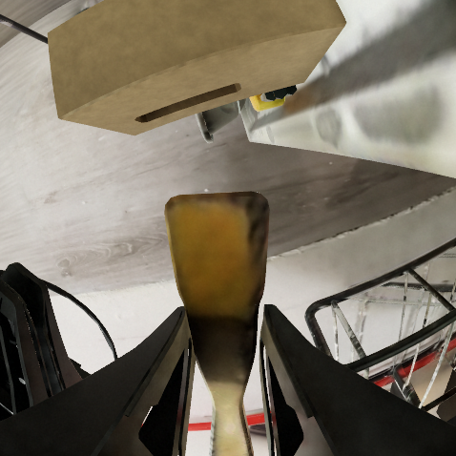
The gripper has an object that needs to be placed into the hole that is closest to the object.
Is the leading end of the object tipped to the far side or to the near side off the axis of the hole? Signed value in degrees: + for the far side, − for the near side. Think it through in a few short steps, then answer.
If it were straight, the object would be seen about 94° from end-on
It's seen about 91° from end-on
Its rear end leans 94 - 91 = 3° to the near side, so its leading end points to the far side
Answer: +3
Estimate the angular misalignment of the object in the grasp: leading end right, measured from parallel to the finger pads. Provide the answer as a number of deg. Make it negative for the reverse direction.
-1
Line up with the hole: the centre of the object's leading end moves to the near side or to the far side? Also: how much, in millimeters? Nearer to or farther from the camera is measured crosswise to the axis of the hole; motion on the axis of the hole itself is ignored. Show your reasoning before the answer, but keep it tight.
Leading end at [215, 192], hole at [188, 103]
Gap along the axis ≈ 31.6 mm
Pushed straight in, it lands at [188, 103]
Its miss has a component of 0.1 px to the near side
Scale that way ≈ 0.78 px/mm
Offset = 0.1 / 0.78 = 0.1 mm
Answer: Far side, 0.1 mm
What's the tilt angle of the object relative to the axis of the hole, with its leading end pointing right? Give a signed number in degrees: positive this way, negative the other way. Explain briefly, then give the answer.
Leading end at [215, 192]
50 mm back along its center line: [224, 328]
If it were straight, that would be at [254, 319]
The difference has a component of 30.9 px left
At about 2.69 px/mm, that's 30.9 / 2.69 = 11.5 mm
Its rear end leans asin(11.5 / 50) = 13° that way, so its leading end points right
Answer: +13
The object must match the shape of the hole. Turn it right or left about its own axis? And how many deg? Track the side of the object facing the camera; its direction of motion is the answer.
0 deg
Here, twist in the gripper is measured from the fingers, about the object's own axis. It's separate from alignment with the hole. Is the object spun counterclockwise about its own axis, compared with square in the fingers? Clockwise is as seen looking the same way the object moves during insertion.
Yes
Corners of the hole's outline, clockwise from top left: [132, 119], [241, 81], [241, 90], [143, 123]
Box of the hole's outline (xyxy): [132, 81, 241, 123]
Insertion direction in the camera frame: [-0.29, -0.96, -0.06]
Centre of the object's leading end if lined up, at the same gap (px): [214, 192]
